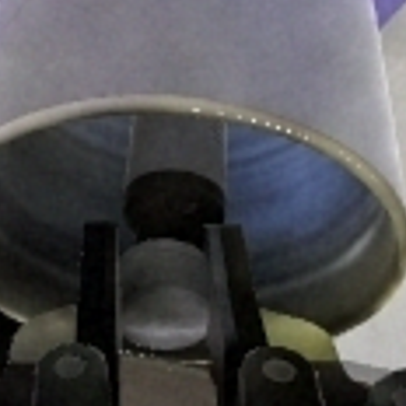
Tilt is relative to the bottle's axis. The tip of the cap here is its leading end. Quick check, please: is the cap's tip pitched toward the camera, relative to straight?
No
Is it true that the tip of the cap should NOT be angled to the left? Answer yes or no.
yes
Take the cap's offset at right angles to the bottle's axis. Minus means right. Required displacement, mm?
-1 mm
